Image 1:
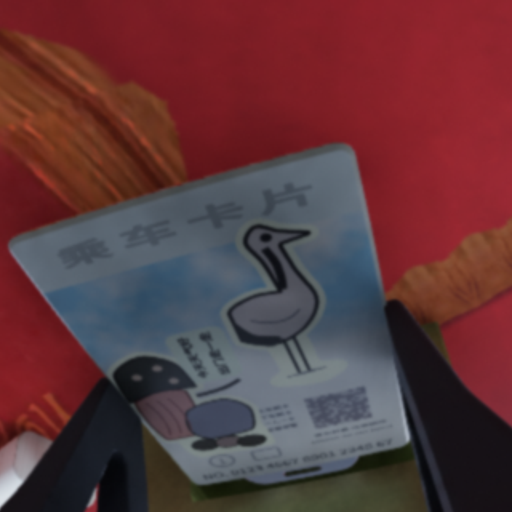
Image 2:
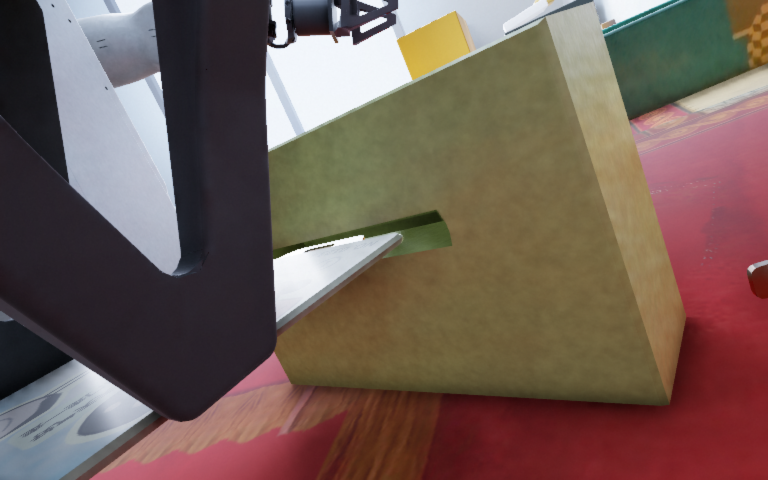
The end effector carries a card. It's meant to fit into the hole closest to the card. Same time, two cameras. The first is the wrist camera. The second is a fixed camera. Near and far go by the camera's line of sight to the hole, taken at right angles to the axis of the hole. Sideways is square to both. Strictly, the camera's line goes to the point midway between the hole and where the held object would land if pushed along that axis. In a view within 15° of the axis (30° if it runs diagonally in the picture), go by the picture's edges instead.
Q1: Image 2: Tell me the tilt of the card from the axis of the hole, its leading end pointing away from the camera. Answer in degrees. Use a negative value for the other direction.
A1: +1
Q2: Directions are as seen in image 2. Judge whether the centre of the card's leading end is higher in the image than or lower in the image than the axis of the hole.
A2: higher
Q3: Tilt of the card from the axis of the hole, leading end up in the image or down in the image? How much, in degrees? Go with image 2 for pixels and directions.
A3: down, 2°
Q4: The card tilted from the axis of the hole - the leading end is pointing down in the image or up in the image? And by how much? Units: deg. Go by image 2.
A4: down, 2°
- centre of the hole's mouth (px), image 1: (301, 470)
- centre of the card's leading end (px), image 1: (305, 476)
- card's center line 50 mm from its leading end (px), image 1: (252, 368)
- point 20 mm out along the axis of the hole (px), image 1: (283, 431)
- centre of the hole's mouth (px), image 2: (336, 250)
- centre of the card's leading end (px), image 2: (328, 243)
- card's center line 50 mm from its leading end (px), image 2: (122, 373)
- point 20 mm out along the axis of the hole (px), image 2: (274, 295)
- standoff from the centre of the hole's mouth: 0.3 mm
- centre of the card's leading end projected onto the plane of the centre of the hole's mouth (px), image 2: (329, 243)
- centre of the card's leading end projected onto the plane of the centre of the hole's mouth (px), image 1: (305, 476)
